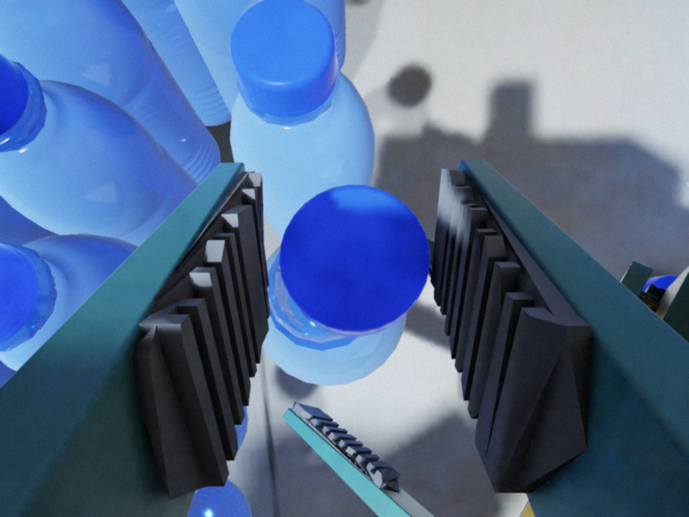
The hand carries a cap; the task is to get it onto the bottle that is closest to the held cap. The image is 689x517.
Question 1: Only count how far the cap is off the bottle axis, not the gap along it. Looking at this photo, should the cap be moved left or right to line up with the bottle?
It should be moved left.

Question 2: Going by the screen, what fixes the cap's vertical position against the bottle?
Bring it lower
